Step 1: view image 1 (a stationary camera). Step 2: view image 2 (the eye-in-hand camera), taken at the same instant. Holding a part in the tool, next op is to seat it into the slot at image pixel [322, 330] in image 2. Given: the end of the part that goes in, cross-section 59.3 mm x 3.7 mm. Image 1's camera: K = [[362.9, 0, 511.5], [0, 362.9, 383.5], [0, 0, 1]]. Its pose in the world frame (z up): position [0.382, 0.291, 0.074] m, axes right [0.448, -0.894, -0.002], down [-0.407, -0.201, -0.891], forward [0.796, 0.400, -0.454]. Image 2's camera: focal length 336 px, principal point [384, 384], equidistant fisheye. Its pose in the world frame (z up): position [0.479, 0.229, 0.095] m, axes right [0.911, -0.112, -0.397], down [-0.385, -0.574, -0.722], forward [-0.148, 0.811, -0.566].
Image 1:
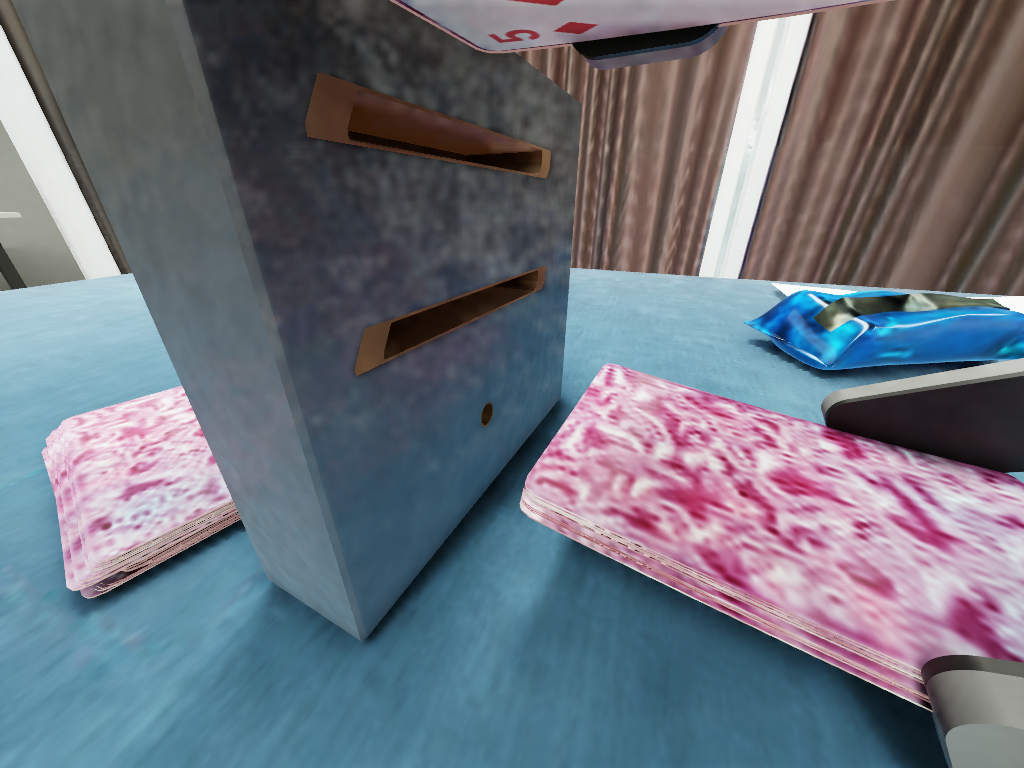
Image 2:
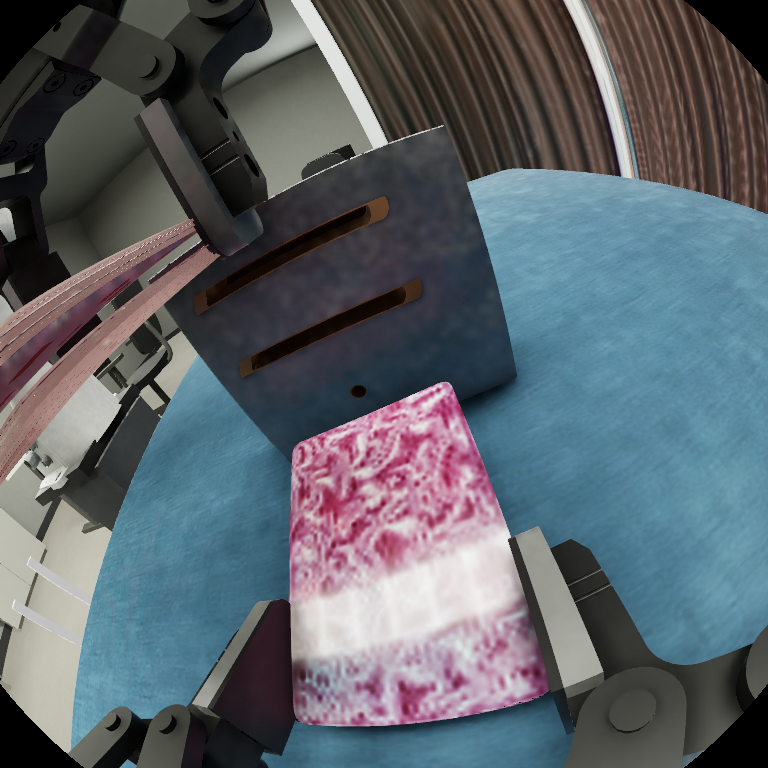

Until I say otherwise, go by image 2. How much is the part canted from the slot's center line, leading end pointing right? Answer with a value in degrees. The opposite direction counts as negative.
-1
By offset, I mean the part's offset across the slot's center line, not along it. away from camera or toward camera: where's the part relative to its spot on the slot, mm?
away from camera, 21.3 mm
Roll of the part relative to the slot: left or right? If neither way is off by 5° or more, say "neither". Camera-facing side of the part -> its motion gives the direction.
neither
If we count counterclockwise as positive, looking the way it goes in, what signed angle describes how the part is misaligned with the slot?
3°
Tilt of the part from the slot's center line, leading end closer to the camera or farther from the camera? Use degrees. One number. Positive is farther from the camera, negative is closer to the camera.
-5
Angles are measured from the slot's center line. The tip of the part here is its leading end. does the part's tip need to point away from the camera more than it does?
yes
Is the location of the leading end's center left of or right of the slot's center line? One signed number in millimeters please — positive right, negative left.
+13.5
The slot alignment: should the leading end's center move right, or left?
left
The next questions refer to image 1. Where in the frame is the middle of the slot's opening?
[483, 301]
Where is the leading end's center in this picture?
[570, 415]
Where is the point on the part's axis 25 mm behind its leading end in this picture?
[683, 454]
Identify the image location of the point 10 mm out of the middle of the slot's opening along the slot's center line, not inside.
[524, 307]
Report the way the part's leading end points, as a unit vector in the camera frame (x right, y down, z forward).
[-0.88, -0.29, 0.38]
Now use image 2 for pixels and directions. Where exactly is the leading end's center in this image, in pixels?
[365, 418]
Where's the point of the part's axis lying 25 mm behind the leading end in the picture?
[373, 483]
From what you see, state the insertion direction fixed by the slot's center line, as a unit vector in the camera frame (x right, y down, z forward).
[-0.11, -0.57, 0.81]
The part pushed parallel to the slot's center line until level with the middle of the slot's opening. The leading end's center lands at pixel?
[361, 381]
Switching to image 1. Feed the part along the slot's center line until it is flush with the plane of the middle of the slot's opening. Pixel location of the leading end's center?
[492, 396]
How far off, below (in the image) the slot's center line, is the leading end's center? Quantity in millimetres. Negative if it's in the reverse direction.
+21.6
